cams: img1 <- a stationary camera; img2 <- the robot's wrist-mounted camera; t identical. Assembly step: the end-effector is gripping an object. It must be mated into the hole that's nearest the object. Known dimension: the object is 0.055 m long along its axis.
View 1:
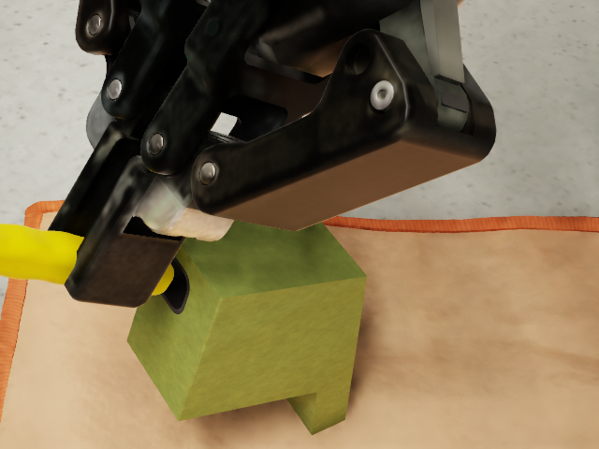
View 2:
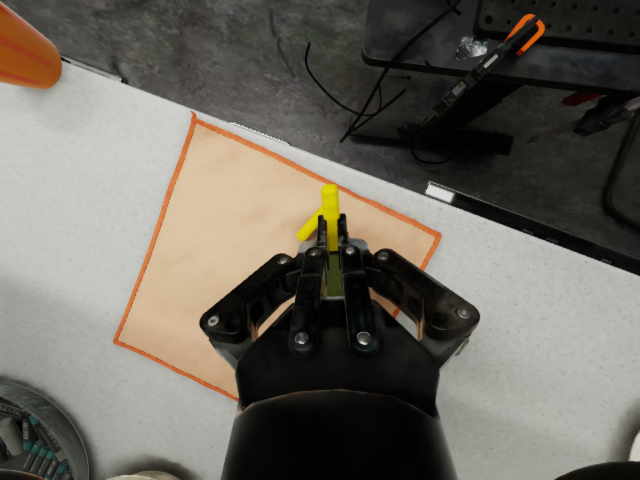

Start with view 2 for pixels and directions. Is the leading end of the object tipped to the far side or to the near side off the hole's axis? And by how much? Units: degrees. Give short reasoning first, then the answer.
If it were straight, the object would be seen about 65° from end-on
It's seen about 48° from end-on
Its tail end leans 65 - 48 = 17° to the near side, so its leading end points to the far side
=> Far side, 17°
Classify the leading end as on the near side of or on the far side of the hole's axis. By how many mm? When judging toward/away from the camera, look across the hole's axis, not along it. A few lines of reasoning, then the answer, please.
View 2: leading end at [334, 248], hole at [334, 250]
View 1: leading end at [164, 272], hole at [173, 283]
Let g be the gap along the axis, d the offset away from view 2's camera, and s the offset to the right in view 2
s ≈ -0.2 mm
In view 2 it looks 1.6 mm out along the axis: 0.9 g + 0.43 d = 1.6
In view 1 it looks -2.9 mm across the axis (down is positive): 0.74 d - 0.67 s = -2.9
Solving: g = 3.7 mm, d = -4.1 mm
=> Near side, 4.1 mm
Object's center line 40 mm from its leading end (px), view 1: [29, 253]
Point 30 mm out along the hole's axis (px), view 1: [64, 298]
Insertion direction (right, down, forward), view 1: [0.81, -0.10, 0.58]
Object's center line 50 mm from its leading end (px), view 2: [329, 193]
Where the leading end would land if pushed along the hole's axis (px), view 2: [334, 253]
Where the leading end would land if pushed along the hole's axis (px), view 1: [177, 271]
